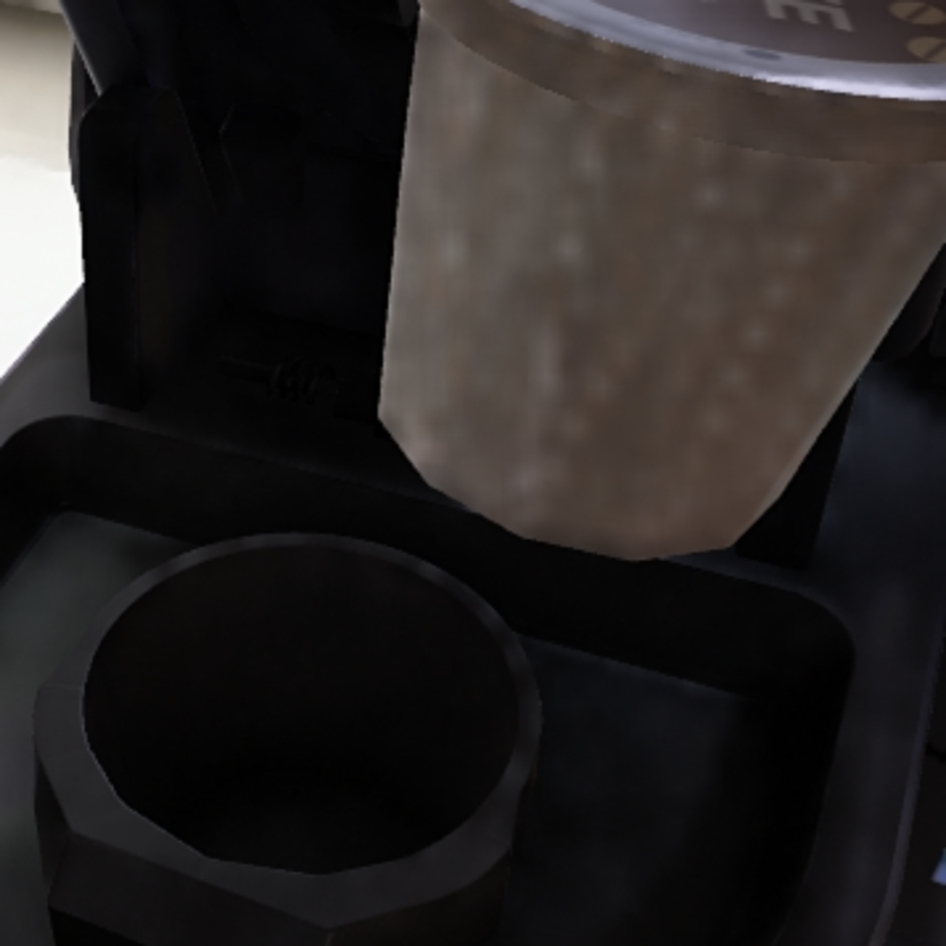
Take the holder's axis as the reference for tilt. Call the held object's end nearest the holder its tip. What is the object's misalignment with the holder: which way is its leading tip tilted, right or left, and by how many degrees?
Left, 10.3 degrees
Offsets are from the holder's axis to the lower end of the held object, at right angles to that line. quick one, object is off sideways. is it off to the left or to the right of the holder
to the right
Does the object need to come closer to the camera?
Yes.
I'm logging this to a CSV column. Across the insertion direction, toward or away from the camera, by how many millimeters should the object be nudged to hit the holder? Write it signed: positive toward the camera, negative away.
6
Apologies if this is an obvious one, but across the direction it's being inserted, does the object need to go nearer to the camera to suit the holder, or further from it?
nearer
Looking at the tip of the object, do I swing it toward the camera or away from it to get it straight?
Away
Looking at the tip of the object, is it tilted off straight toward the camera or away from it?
Toward
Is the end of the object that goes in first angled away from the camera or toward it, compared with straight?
toward
